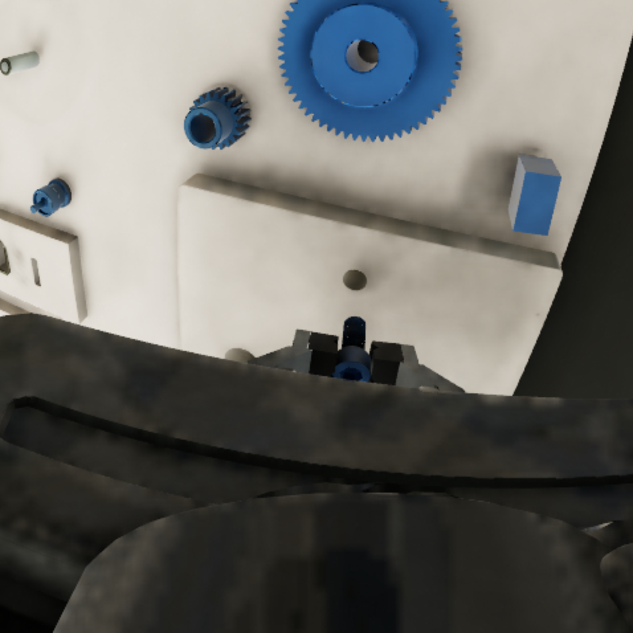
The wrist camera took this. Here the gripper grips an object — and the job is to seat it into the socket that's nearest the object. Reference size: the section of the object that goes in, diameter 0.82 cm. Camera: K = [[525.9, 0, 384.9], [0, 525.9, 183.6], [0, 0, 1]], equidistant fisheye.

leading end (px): [354, 324]
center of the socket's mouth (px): [354, 280]
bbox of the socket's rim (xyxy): [343, 270, 366, 290]
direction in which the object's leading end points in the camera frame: [0.00, -0.37, 0.93]
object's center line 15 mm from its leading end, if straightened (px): [347, 349]
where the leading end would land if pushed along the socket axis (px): [360, 304]

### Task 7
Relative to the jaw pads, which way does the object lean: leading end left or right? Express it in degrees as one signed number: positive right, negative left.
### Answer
1

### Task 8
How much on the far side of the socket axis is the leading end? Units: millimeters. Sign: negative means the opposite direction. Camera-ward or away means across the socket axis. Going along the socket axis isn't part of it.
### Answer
10

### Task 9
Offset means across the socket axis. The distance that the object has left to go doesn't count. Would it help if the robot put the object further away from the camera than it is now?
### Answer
No

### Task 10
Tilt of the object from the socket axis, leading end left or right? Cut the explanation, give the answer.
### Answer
left

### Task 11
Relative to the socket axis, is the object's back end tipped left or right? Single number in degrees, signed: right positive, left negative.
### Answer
7
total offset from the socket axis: 11 mm
